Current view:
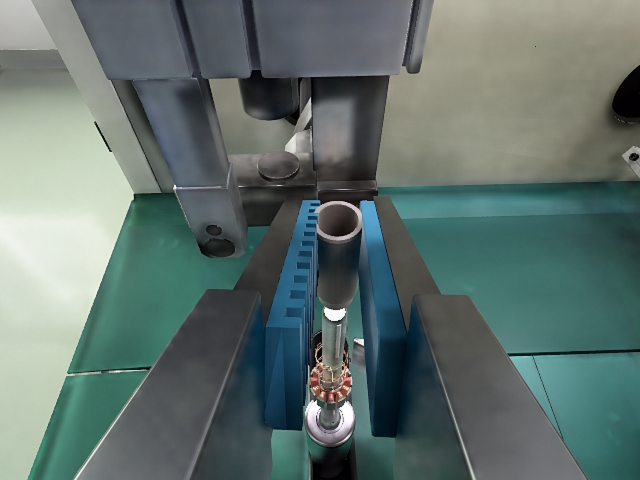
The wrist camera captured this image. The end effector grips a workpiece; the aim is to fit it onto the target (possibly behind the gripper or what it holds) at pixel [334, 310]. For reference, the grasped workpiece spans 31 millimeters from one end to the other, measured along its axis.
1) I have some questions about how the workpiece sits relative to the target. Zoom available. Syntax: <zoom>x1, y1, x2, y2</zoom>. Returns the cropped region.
<zoom>240, 170, 400, 330</zoom>
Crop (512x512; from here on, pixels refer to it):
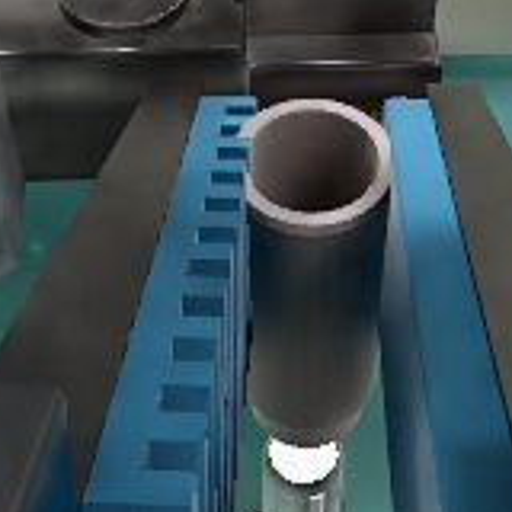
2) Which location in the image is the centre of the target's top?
(303, 451)
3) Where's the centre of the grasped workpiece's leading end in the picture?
(306, 397)
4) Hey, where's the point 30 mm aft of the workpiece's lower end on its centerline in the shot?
(311, 164)
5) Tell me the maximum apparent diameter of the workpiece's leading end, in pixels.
115 px
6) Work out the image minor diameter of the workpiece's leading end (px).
101 px
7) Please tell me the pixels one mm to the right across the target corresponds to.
11.0
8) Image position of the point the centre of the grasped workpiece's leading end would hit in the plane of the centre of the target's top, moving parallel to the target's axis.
(303, 469)
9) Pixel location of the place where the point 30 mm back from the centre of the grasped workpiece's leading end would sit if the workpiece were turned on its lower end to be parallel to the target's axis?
(318, 153)
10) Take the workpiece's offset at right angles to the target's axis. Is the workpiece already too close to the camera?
Yes
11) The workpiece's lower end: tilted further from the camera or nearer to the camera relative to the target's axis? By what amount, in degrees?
Further, 2 deg
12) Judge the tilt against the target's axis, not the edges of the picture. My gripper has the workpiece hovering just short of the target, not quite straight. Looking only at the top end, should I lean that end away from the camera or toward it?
Away from the camera.
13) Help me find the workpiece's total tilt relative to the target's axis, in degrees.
2 deg
